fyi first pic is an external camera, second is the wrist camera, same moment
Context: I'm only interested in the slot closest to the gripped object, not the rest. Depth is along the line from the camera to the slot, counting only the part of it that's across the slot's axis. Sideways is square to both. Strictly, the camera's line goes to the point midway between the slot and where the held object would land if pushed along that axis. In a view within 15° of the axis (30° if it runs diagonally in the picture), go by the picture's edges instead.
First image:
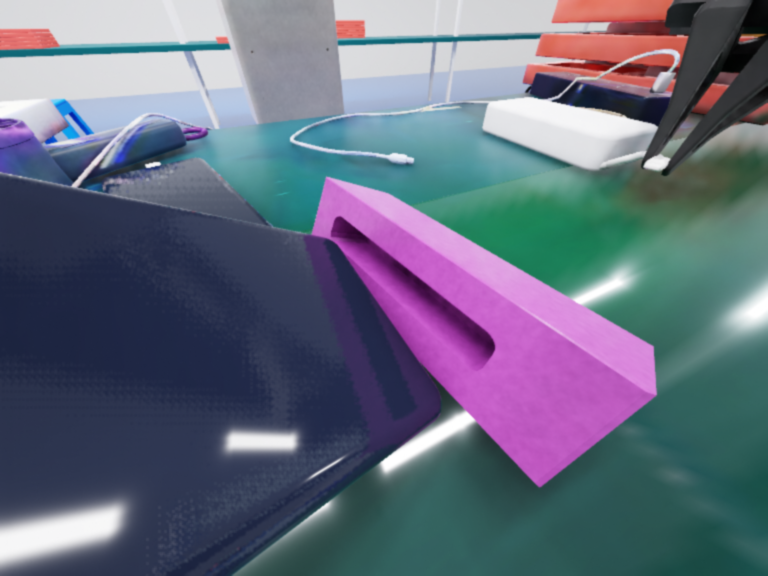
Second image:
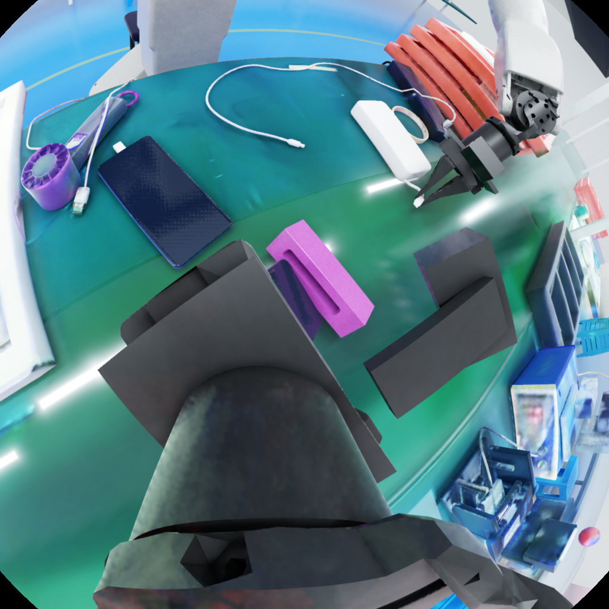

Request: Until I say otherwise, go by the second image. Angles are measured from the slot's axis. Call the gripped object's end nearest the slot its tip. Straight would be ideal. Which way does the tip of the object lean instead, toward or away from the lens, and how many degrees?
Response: Away from the lens, 6°

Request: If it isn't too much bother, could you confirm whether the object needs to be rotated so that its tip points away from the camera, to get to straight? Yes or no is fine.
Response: No

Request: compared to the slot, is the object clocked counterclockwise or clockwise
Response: clockwise

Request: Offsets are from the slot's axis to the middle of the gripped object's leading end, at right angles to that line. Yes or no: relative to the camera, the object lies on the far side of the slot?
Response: Yes

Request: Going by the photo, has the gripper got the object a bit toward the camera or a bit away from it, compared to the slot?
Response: A bit away from the camera, 14.1 mm.

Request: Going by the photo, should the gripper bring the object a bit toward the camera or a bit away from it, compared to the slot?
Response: A bit toward the camera, 14.1 mm.
